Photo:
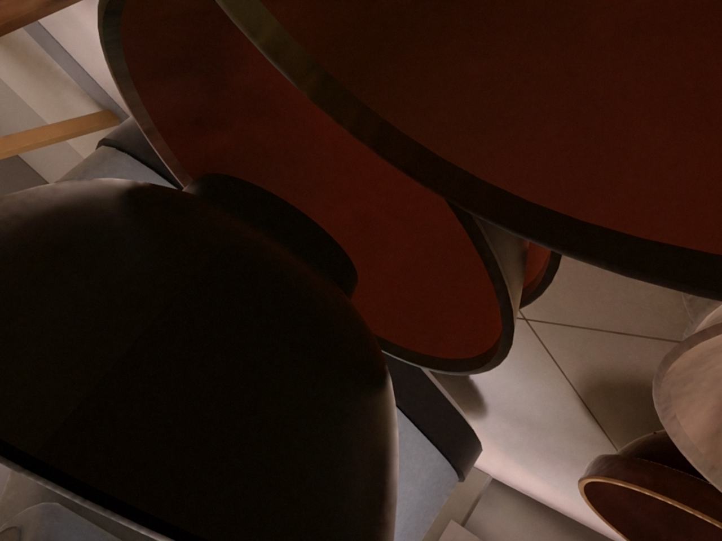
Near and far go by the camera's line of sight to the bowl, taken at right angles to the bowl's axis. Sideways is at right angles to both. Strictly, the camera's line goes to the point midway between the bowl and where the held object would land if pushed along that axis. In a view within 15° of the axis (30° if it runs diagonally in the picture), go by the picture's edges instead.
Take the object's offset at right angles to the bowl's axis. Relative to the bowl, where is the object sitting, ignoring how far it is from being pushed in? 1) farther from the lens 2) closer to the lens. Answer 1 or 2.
1
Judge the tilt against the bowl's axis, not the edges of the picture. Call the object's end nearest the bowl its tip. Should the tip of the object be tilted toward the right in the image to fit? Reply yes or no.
yes
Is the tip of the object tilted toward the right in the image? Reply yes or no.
no
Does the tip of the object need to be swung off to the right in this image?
Yes.
